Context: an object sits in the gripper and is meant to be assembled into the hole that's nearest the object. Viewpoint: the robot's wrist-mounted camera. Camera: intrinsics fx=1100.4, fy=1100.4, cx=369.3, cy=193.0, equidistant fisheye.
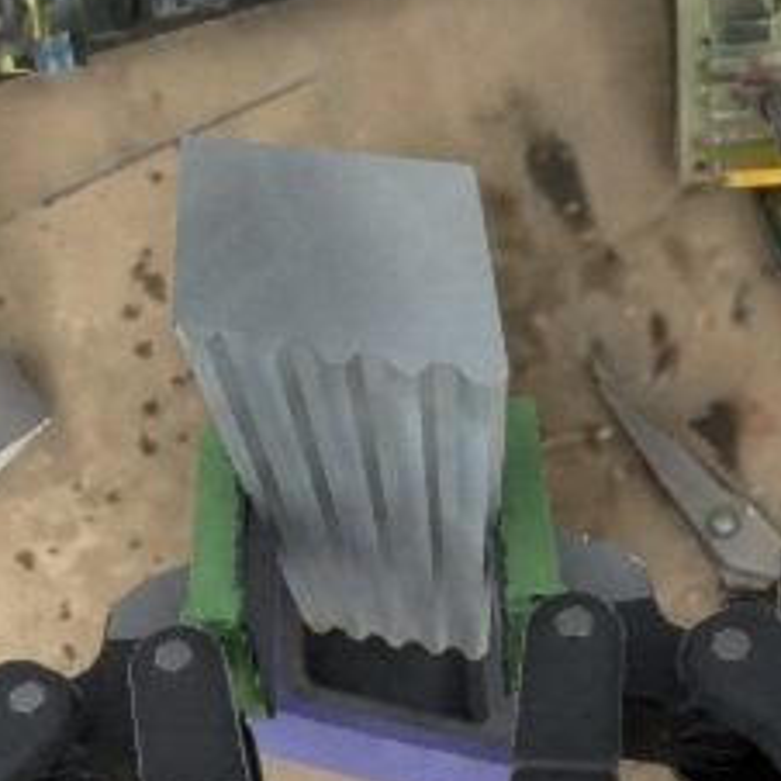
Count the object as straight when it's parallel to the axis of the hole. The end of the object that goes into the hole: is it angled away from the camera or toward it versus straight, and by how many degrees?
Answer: Away from the camera, 15.3°
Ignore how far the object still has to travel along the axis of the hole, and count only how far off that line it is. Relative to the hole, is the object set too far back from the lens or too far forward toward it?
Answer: Too far back from the lens, 9.3 mm.
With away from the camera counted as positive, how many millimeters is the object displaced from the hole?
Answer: 9.3 mm
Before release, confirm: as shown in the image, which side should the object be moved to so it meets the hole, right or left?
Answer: Right
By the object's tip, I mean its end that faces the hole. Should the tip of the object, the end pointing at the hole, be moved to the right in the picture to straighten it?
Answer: No
